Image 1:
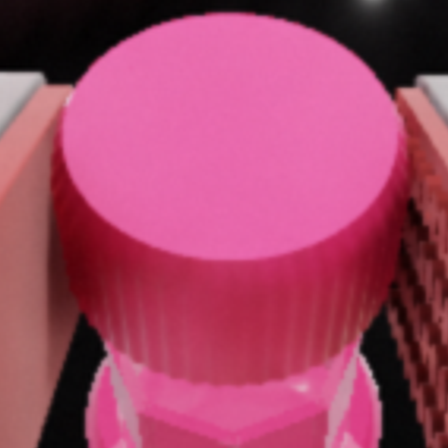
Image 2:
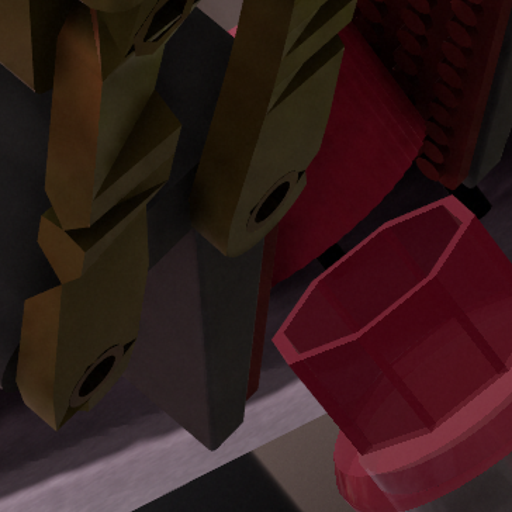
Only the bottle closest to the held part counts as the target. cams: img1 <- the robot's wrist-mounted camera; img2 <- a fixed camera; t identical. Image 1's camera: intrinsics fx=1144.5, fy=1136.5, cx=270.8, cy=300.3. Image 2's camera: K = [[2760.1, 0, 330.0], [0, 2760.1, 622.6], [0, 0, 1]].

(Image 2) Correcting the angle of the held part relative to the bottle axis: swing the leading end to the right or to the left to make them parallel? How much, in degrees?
right, 1°
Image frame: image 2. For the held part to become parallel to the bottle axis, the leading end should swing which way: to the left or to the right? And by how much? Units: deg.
right, 1°
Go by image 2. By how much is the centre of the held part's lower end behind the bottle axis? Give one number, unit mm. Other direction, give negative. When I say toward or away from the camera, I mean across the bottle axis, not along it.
+3
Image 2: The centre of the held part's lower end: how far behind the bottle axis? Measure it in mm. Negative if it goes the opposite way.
+3
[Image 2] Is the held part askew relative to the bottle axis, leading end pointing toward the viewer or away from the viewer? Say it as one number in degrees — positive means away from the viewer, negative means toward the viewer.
0
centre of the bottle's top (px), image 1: (232, 330)
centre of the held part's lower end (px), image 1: (231, 245)
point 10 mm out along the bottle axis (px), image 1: (231, 269)
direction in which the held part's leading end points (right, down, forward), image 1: [-0.03, 0.57, 0.82]
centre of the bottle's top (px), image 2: (371, 278)
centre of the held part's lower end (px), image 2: (300, 213)
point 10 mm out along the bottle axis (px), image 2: (311, 201)
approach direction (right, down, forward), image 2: [0.59, 0.70, 0.39]
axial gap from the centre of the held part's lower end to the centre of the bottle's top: 9 mm
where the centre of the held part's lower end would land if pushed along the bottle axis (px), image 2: (353, 279)
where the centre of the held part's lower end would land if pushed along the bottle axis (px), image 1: (232, 300)
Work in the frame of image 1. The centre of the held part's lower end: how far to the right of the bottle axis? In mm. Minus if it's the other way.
0
